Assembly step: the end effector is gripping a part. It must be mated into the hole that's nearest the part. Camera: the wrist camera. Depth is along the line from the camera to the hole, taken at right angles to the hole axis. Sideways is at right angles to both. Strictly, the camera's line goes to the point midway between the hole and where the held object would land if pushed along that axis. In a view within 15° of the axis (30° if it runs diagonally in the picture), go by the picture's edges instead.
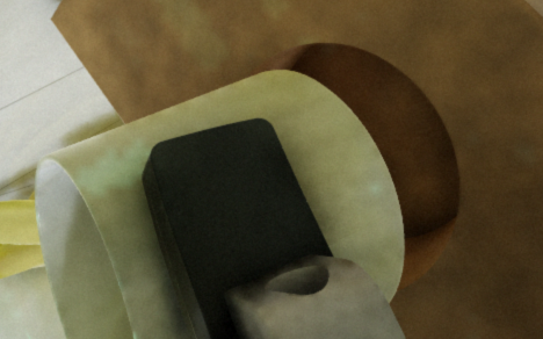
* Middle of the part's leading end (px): (305, 190)
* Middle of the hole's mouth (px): (323, 172)
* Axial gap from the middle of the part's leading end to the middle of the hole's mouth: 11.0 mm
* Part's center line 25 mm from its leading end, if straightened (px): (243, 243)
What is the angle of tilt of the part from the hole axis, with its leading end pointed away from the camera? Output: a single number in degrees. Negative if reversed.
-19
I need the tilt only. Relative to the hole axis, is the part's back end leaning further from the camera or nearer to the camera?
Further
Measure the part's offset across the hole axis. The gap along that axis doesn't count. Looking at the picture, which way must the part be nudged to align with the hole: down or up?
Up
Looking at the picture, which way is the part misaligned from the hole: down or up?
Down
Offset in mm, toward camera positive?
0.8 mm
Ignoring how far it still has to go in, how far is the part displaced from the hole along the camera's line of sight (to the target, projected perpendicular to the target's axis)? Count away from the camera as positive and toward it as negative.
-0.8 mm
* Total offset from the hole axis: 1.0 mm
